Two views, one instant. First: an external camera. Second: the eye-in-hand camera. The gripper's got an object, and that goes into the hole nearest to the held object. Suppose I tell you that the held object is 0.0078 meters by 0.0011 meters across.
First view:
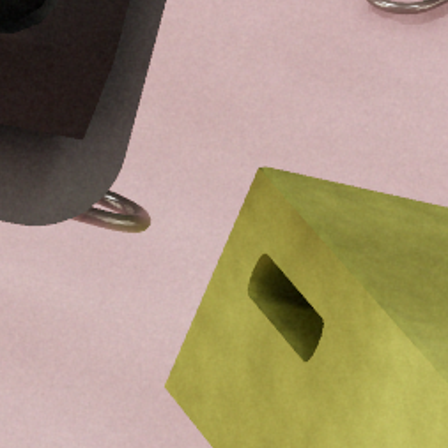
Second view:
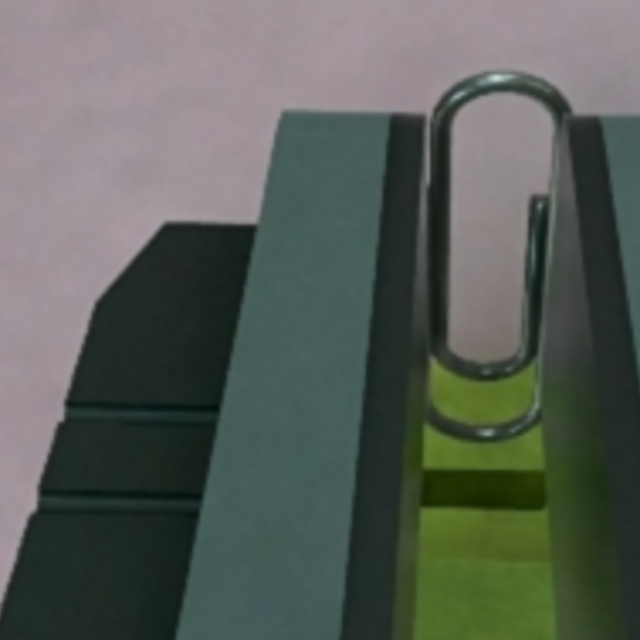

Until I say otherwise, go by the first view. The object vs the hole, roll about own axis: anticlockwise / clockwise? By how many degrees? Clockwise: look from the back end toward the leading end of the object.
anticlockwise, 8.5°

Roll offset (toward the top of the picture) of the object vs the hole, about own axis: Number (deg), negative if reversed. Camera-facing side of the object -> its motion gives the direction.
8.5

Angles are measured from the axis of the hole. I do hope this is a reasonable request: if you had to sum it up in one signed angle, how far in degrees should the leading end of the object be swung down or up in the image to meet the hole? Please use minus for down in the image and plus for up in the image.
+3.3°

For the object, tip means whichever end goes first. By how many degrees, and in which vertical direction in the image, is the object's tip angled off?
3.3° down

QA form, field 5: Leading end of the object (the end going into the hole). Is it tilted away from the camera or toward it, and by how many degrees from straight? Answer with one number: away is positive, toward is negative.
-12.5°

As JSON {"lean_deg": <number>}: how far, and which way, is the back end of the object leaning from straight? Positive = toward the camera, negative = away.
{"lean_deg": -12.5}

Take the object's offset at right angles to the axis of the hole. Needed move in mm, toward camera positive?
1.4 mm

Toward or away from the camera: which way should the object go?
Toward the camera
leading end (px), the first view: (149, 220)
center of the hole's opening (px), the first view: (285, 307)
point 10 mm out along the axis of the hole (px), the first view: (138, 276)
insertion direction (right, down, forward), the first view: [0.84, 0.21, 0.51]
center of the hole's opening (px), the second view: (478, 489)
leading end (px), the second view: (480, 439)
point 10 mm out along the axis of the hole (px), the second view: (445, 395)
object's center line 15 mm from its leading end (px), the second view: (487, 268)
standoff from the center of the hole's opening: 9.3 mm
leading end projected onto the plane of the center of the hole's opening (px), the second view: (510, 526)
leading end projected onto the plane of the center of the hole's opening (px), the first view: (285, 249)

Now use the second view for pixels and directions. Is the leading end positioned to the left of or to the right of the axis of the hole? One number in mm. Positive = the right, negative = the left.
1.1

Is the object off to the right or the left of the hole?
It's off to the right.
